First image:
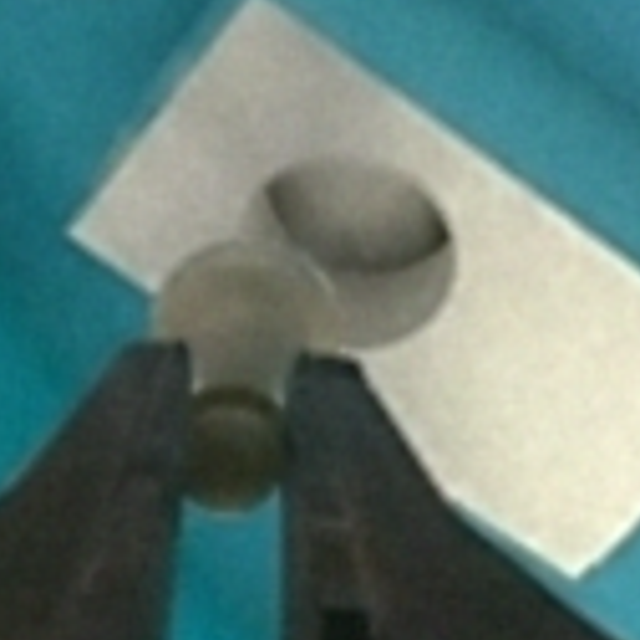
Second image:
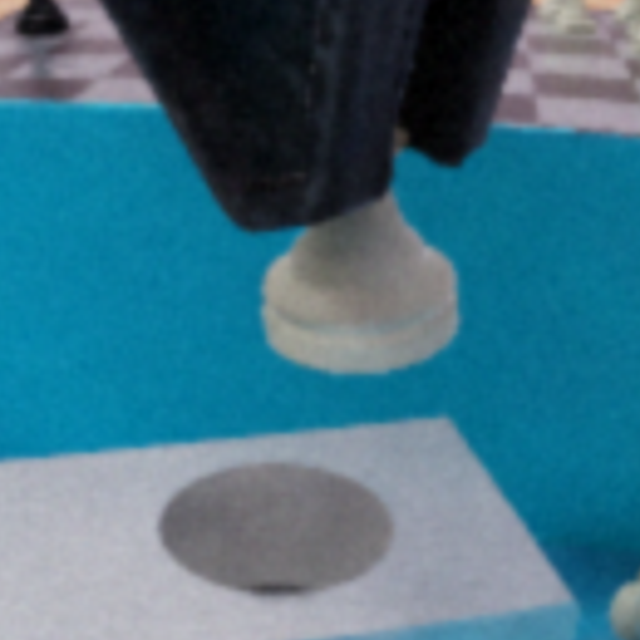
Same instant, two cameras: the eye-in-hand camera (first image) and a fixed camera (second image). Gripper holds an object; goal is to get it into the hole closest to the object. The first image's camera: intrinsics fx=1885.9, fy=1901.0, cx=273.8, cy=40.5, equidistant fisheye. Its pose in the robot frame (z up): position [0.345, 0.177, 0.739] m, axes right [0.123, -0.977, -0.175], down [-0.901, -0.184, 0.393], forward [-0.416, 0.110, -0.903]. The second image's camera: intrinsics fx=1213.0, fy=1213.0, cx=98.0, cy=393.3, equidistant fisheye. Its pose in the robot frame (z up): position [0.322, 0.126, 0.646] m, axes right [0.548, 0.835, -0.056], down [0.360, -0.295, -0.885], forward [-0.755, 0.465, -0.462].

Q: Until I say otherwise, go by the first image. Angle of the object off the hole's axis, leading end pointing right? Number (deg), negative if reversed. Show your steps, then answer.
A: Leading end at [248, 317]
20 mm back along its center line: [228, 459]
If it were straight, that would be at [199, 453]
The difference has a component of 29.7 px right
At about 13.06 px/mm, that's 29.7 / 13.06 = 2.3 mm
Its tail end leans asin(2.3 / 20) = 7° that way, so its leading end points left
So: -7
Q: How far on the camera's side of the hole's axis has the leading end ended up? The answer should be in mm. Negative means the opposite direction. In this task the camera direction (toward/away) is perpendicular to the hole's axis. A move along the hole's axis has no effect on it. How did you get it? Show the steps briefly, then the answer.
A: The first image: leading end at [248, 317], hole at [345, 255]
The second image: leading end at [361, 325], hole at [276, 523]
Let g be the gap along the axis, d the offset away from the first image's camera, and s the offset to the right in the first image
s ≈ -6.6 mm
In the first image it looks 7.4 mm out along the axis: 0.51 g + 0.86 d + 0.03 s = 7.4
In the second image it looks 16.6 mm out along the axis: 0.83 g + 0.46 d - 0.31 s = 16.6
Solving: g = 18.8 mm, d = -2.3 mm
So: 2.3
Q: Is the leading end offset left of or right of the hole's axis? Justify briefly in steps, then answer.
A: Leading end at [248, 317], hole at [345, 255]
Gap along the axis ≈ 18.9 mm
Pushed straight in, it lands at [286, 212]
Its miss has a component of 69.7 px left
Scale that way ≈ 10.58 px/mm
Offset = 69.7 / 10.58 = 6.6 mm
So: left
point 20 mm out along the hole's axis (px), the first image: [312, 371]
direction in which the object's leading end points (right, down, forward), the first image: [0.06, -0.42, 0.91]
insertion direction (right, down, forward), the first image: [0.18, -0.39, 0.90]
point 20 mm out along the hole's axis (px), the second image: [280, 320]
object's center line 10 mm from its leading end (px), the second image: [355, 215]
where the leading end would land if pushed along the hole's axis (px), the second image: [351, 515]
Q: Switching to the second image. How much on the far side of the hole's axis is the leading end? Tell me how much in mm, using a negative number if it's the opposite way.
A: 1.8
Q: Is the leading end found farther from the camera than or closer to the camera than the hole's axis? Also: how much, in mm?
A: farther, 1.8 mm
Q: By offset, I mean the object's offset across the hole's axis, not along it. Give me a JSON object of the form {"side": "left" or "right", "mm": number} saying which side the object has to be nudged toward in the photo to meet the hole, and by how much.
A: {"side": "left", "mm": 6.8}
